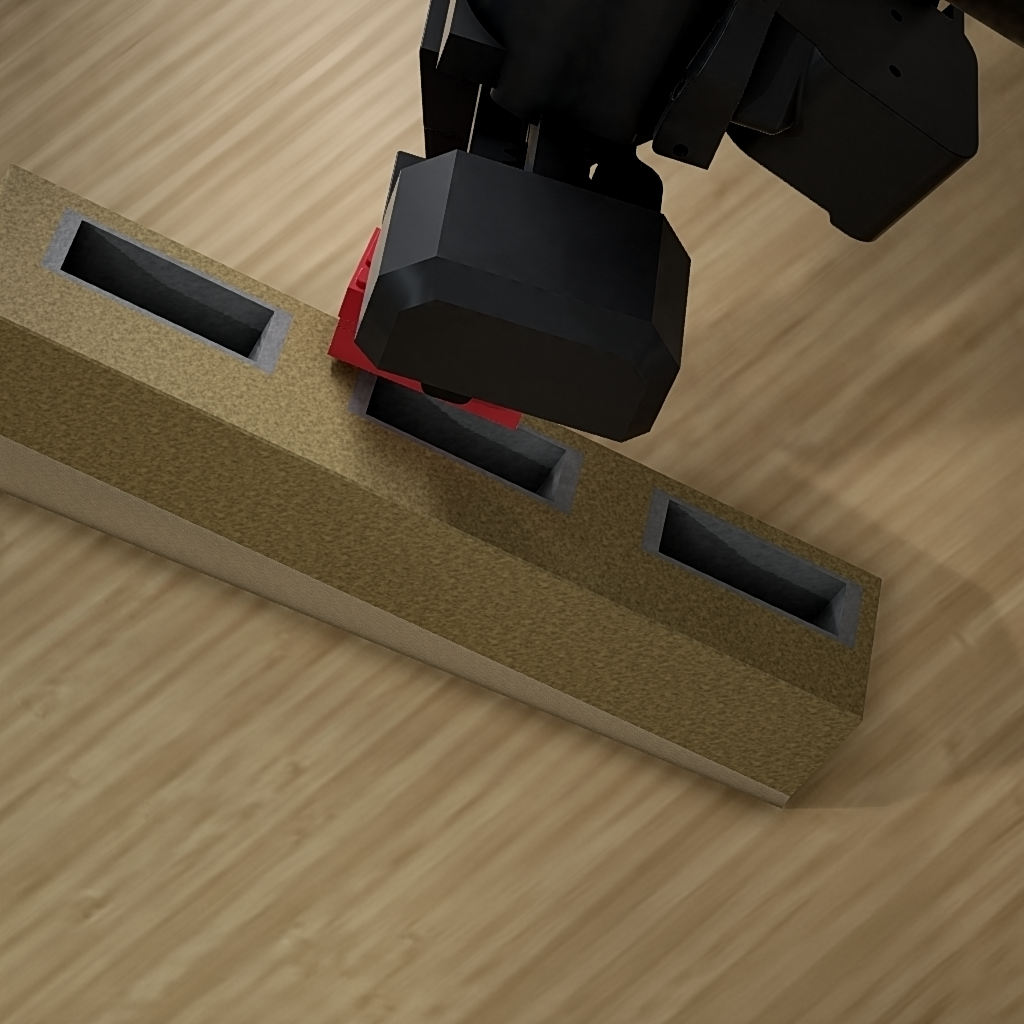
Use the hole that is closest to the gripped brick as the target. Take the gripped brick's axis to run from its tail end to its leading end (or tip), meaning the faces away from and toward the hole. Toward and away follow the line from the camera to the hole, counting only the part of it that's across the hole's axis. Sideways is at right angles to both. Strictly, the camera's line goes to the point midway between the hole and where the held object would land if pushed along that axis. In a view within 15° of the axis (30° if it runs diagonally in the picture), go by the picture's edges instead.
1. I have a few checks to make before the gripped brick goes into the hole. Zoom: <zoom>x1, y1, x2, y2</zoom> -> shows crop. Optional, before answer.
<zoom>140, 120, 640, 620</zoom>
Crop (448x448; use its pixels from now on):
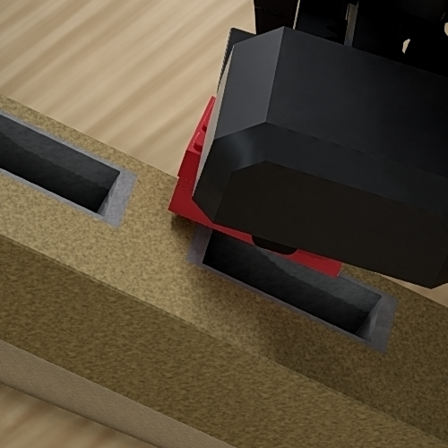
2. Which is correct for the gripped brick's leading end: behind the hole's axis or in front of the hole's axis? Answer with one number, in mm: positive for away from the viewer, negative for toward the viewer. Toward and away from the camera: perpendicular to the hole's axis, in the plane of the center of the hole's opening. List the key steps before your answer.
Leading end at (259, 225), hole at (293, 279)
Gap along the axis ≈ 6.7 mm
Pushed straight in, it lands at (249, 241)
Its miss has a component of 7.5 px away from the viewer
Scale that way ≈ 2.6 px/mm
Offset = 7.5 / 2.6 = 2.9 mm
Final answer: 2.9
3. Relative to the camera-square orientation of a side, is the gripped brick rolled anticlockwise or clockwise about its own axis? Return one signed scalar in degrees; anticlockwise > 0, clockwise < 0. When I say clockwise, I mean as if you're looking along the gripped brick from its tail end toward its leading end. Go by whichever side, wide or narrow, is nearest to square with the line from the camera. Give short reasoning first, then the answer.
Across its leading end, its midline runs from (176, 192) to (343, 259)
Square to the camera, that would run from (175, 193) to (343, 258)
So it's rolled about 1° clockwise
Final answer: -1
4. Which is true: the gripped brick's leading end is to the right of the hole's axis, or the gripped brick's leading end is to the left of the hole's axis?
left
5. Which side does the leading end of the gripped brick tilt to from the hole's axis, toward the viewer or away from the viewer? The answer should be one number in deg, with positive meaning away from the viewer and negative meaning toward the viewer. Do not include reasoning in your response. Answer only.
-1
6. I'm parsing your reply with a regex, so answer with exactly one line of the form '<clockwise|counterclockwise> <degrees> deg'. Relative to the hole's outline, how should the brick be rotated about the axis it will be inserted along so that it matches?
counterclockwise 5 deg
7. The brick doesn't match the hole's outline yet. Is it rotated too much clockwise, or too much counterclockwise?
It's rotated too much clockwise.
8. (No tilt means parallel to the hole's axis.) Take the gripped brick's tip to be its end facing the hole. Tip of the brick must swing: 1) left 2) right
1
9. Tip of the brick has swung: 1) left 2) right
2
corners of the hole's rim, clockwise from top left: (216, 217), (382, 295), (370, 342), (202, 263)
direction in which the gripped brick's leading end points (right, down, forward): [-0.29, 0.67, 0.69]
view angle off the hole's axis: 46°
